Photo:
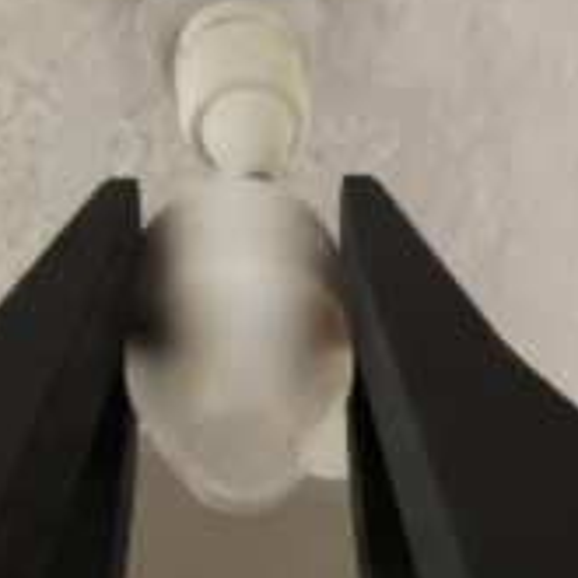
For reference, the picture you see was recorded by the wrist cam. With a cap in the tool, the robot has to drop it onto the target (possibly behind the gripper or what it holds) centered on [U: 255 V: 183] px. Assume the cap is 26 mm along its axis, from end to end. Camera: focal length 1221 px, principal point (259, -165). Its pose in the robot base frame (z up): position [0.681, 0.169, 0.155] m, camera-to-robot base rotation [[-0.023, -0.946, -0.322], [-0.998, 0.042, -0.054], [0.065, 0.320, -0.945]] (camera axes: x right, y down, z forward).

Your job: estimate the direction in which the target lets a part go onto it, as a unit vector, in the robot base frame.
[0.00, 0.00, -1.00]
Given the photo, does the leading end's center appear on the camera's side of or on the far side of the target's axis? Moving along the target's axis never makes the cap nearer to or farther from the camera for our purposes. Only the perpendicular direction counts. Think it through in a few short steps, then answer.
Leading end at (236, 273), target at (255, 183)
Gap along the axis ≈ 3.8 mm
Pushed straight on, it lands at (234, 247)
Its miss has a component of 61.2 px away from the camera
Scale that way ≈ 8.94 px/mm
Offset = 61.2 / 8.94 = 6.8 mm
Answer: far side
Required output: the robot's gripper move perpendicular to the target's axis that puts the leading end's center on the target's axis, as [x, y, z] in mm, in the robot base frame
[7.0, -2.2, 0.0]
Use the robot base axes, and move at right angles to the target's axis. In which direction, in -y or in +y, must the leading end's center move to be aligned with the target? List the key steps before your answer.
Move right ≈ 2.5 mm, along [0.05, -1.00, 0.00]
Move away from the camera ≈ -6.8 mm, along [-1.00, -0.05, 0.00]
y: 2.5 × -1.0 + -6.8 × -0.05 = -2.2 mm
Answer: -y
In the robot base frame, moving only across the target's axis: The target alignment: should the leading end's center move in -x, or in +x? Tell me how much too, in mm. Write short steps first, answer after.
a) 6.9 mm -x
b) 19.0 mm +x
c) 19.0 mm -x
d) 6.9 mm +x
Move right ≈ 2.5 mm, along [0.05, -1.00, 0.00]
Move away from the camera ≈ -6.8 mm, along [-1.00, -0.05, 0.00]
x: 2.5 × 0.05 + -6.8 × -1.0 = 6.9 mm
Answer: d
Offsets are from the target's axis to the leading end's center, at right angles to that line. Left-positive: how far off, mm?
2.5 mm
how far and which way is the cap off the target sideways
2.5 mm left
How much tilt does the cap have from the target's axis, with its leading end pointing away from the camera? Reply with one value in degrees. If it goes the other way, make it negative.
9
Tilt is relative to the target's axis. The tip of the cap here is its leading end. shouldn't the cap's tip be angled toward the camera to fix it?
yes
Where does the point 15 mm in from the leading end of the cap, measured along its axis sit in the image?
(240, 372)
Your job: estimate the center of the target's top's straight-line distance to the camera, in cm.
11.9 cm
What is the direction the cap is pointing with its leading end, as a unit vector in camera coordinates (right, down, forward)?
[-0.04, -0.17, 0.98]
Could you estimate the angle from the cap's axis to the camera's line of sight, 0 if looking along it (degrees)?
30
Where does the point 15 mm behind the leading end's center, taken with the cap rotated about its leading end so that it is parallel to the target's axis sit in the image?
(245, 396)
